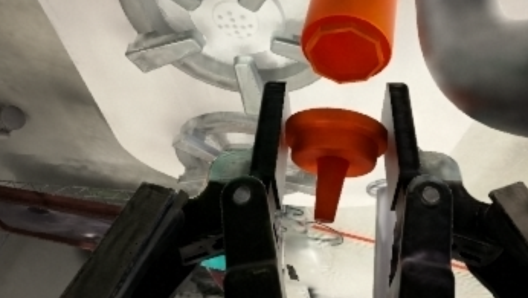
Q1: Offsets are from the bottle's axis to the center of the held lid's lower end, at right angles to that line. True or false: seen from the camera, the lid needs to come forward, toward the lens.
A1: True
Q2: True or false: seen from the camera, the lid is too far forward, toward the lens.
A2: False
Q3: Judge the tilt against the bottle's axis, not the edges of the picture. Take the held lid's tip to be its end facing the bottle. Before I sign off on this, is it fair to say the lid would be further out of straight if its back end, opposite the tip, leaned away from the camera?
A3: Yes
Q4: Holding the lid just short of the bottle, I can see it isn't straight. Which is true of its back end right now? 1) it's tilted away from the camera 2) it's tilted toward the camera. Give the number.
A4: 1
